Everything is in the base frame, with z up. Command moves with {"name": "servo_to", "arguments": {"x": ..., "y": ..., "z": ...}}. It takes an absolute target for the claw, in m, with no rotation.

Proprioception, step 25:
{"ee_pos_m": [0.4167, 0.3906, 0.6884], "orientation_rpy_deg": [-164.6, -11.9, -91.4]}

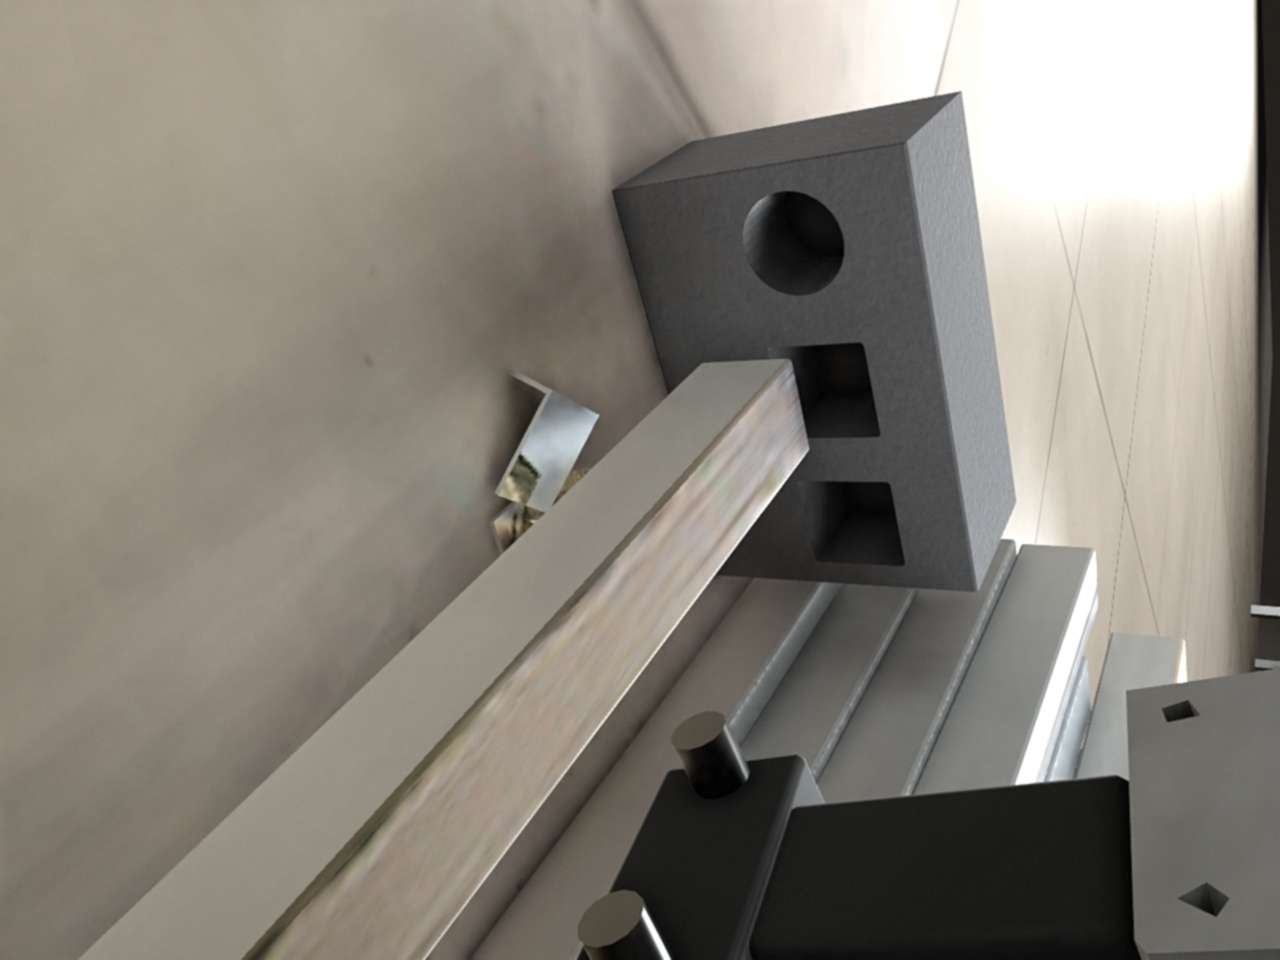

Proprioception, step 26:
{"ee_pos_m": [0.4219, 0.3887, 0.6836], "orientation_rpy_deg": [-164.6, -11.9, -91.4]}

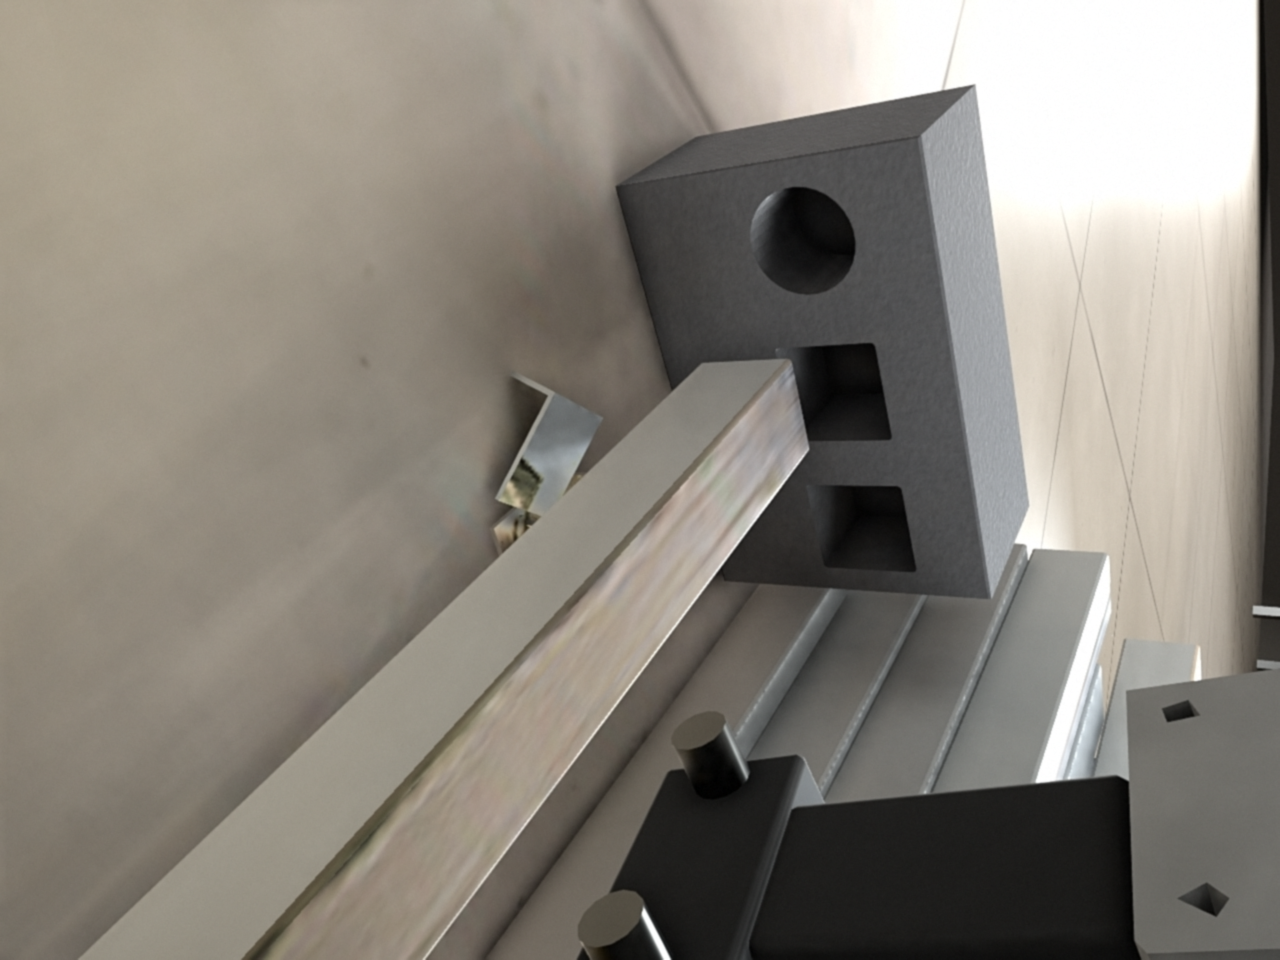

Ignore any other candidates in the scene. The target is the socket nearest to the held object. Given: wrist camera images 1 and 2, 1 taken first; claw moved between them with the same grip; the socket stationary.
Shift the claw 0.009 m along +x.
{"name": "servo_to", "arguments": {"x": 0.4309, "y": 0.3887, "z": 0.6836}}
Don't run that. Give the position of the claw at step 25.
[0.4167, 0.3906, 0.6884]
